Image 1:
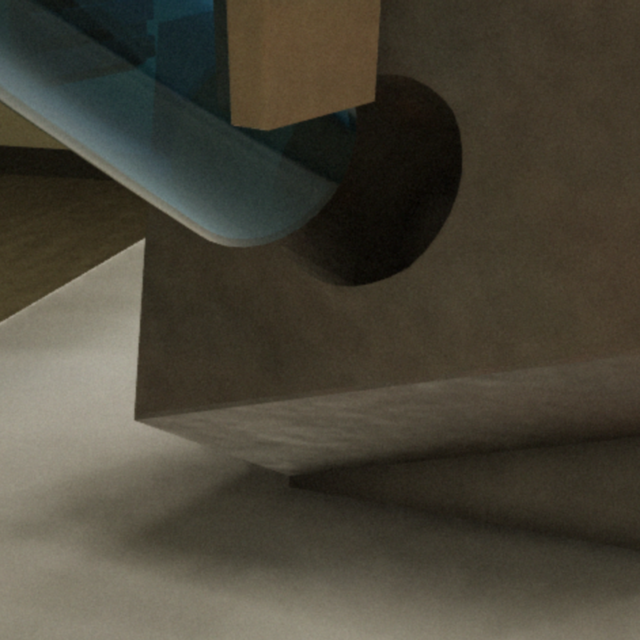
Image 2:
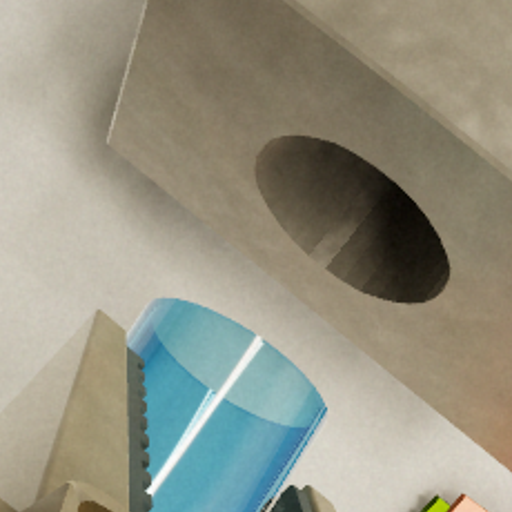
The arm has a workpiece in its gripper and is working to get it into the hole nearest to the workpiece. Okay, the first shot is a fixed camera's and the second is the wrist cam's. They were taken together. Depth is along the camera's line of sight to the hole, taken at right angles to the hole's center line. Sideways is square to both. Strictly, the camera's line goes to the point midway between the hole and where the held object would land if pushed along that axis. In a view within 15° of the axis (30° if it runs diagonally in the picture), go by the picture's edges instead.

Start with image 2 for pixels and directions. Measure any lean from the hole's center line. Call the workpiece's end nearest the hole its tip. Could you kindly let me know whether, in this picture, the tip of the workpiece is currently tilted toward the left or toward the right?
The tip is tilted toward the left.

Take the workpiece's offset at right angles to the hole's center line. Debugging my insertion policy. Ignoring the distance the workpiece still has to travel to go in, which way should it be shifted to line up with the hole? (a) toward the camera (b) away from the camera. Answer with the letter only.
a

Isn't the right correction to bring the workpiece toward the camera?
Yes

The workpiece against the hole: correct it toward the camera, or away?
toward the camera
